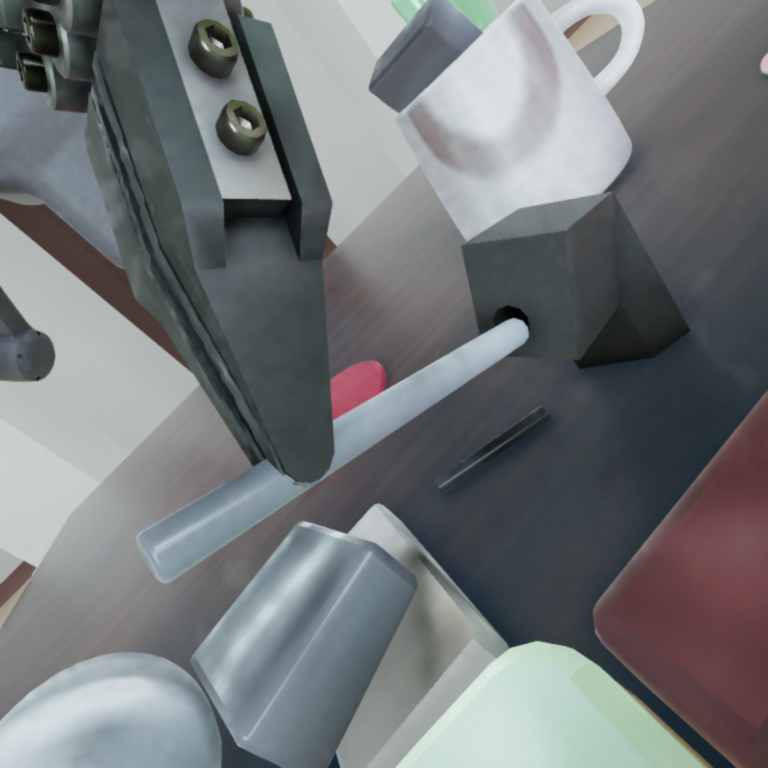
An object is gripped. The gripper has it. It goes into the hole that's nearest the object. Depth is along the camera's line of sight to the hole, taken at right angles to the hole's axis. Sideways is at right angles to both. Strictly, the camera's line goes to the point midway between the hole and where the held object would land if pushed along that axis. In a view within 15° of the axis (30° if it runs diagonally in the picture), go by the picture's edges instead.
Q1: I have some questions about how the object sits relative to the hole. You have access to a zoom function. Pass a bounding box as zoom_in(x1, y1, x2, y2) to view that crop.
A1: zoom_in(430, 270, 590, 430)
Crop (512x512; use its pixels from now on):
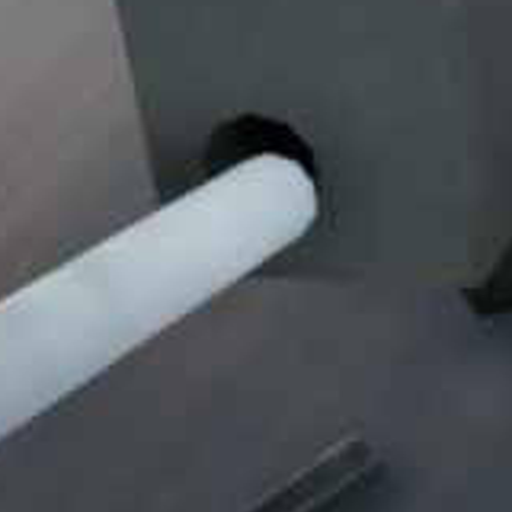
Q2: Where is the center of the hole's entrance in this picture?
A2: (258, 171)
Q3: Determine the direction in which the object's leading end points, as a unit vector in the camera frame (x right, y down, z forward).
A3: [0.67, -0.38, 0.64]
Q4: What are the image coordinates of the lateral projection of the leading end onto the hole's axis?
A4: (246, 183)
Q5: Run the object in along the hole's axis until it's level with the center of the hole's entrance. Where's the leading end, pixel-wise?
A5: (290, 182)
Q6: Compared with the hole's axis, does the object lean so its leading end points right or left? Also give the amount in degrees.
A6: 8° right
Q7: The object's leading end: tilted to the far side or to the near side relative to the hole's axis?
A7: Far side
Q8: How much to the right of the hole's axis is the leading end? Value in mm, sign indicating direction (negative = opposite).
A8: 2.2
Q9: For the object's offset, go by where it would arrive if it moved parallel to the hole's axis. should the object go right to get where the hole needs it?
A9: no
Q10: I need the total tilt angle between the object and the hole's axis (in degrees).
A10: 8
